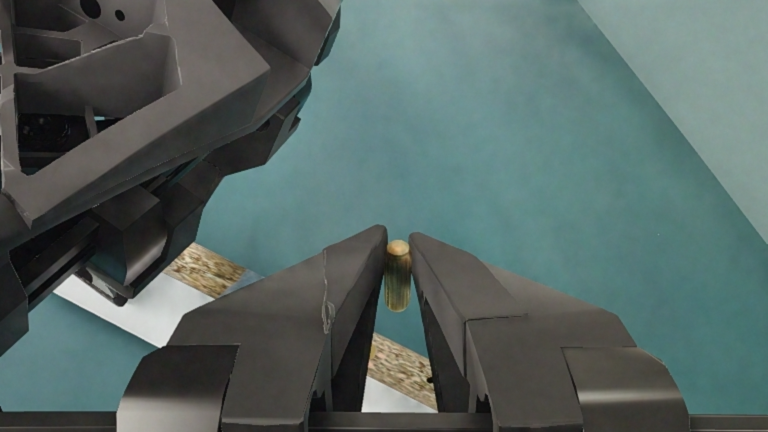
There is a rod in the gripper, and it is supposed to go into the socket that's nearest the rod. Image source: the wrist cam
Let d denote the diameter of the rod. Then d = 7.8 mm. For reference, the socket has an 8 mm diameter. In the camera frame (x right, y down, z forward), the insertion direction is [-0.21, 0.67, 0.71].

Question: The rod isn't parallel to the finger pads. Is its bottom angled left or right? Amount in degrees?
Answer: 0 deg
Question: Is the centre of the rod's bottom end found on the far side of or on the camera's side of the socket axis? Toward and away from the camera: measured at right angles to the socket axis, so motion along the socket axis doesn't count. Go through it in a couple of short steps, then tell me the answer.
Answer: Bottom at (397, 304), socket at (363, 349)
Gap along the axis ≈ 20.0 mm
Pushed straight in, it lands at (383, 339)
Its miss has a component of 17.2 px away from the camera
Scale that way ≈ 2.67 px/mm
Offset = 17.2 / 2.67 = 6.4 mm
Answer: far side
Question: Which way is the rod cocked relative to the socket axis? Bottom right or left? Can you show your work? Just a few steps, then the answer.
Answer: Bottom at (397, 304)
20 mm back along its center line: (397, 259)
If it were straight, that would be at (413, 263)
The difference has a component of 15.9 px left
At about 3.61 px/mm, that's 15.9 / 3.61 = 4.4 mm
Its back end leans asin(4.4 / 20) = 13° that way, so its bottom points right
Answer: right
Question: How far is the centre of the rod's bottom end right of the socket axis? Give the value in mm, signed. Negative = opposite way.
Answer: 4.9
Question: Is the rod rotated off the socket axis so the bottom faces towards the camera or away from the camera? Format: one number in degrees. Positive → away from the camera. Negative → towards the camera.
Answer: 0
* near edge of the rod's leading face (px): (393, 313)
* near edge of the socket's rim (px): (359, 360)
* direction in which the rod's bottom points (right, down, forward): [0.01, 0.74, 0.68]
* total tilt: 13 deg
